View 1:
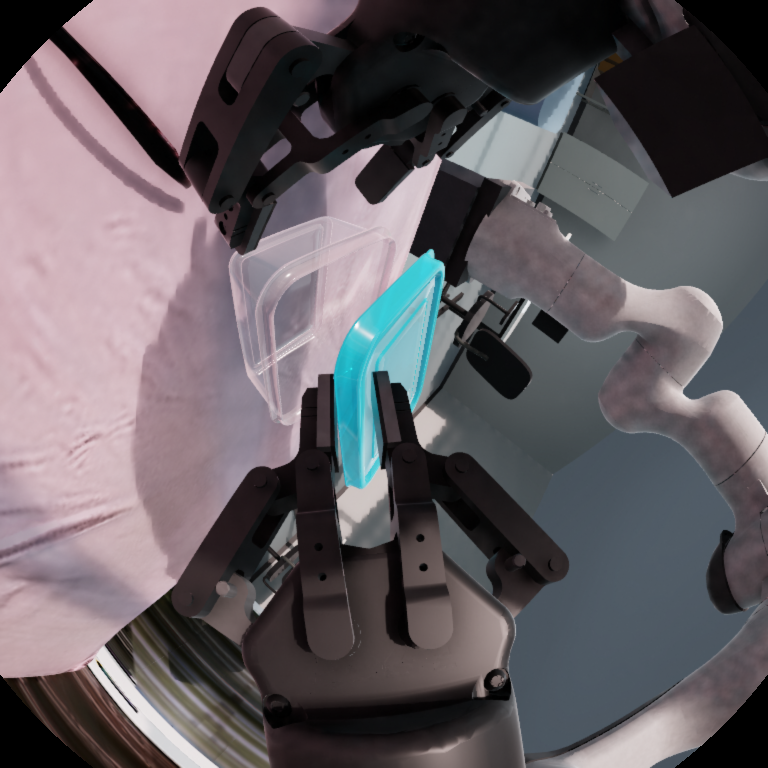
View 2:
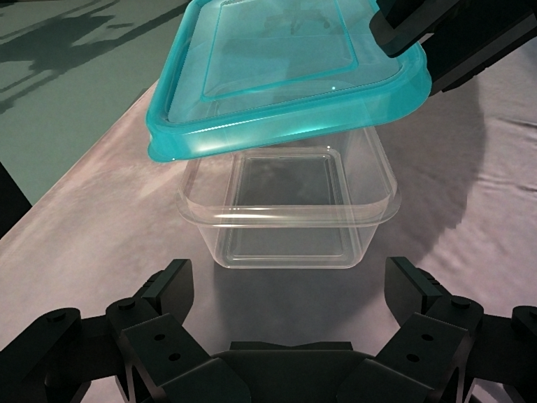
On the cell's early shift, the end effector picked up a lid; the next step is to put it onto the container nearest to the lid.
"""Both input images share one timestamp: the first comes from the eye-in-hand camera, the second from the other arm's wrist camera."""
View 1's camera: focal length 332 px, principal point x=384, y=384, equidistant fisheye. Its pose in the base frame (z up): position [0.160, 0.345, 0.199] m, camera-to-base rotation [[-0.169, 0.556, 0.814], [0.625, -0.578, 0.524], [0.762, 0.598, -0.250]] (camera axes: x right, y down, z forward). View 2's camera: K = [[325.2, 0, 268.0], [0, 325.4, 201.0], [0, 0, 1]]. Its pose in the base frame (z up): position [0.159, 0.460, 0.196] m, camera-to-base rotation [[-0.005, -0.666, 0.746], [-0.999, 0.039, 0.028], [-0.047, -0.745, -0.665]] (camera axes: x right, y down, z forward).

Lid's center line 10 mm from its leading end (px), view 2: x=272, y=23
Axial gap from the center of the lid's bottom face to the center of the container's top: 4.31 cm
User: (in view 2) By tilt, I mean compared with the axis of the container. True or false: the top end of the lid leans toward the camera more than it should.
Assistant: True
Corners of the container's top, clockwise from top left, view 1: x=268, y=290, x=403, y=229, x=367, y=364, x=282, y=434
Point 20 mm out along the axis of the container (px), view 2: x=285, y=93
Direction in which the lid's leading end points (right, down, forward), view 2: [0.23, 0.61, 0.76]
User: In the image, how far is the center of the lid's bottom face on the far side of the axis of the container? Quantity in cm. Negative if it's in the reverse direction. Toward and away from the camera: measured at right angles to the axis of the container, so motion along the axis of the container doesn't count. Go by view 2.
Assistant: 0.47
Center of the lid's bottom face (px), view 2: x=277, y=44
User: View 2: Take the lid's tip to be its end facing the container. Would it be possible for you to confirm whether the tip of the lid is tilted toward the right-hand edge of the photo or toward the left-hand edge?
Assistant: It is tilted toward the right-hand edge.
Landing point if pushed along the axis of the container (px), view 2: x=279, y=123
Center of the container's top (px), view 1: x=334, y=340
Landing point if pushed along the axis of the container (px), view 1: x=337, y=342
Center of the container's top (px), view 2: x=285, y=127
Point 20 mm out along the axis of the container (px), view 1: x=357, y=357
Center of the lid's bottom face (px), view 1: x=387, y=380
